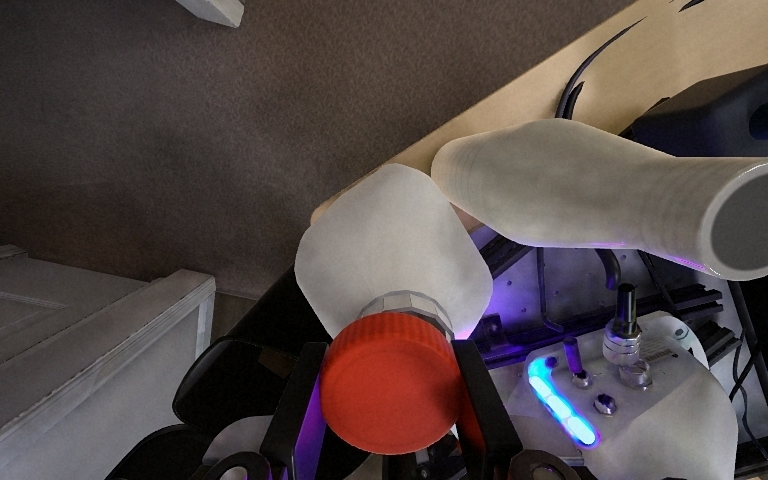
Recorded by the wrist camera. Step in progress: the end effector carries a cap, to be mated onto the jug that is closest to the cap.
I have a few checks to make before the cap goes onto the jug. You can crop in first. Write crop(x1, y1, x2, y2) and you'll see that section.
crop(310, 250, 520, 460)
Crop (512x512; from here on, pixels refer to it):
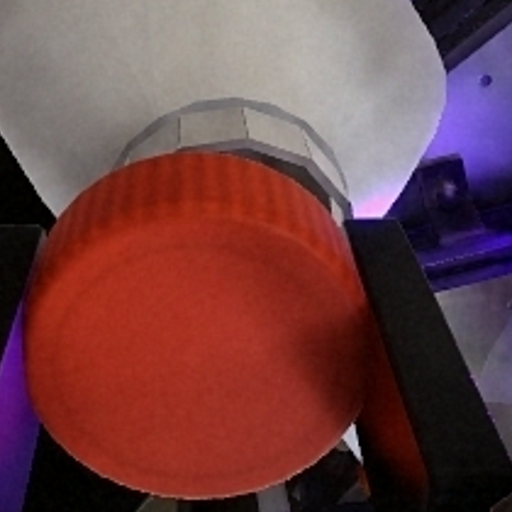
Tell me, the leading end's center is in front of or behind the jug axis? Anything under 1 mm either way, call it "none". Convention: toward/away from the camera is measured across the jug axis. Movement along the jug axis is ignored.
none
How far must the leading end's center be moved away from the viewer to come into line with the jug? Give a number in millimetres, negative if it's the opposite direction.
-0.1
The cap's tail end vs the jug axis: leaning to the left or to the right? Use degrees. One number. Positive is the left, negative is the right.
1
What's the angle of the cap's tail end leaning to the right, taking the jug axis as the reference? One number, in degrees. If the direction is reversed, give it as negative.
-1
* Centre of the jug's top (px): (232, 253)
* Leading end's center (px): (195, 286)
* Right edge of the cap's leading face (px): (353, 276)
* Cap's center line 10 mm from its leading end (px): (196, 347)
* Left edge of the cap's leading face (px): (39, 296)
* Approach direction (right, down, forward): [-0.01, -0.27, 0.96]
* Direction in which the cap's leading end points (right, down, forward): [0.01, -0.27, 0.96]
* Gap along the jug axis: 5.8 mm
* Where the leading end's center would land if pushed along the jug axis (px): (194, 257)
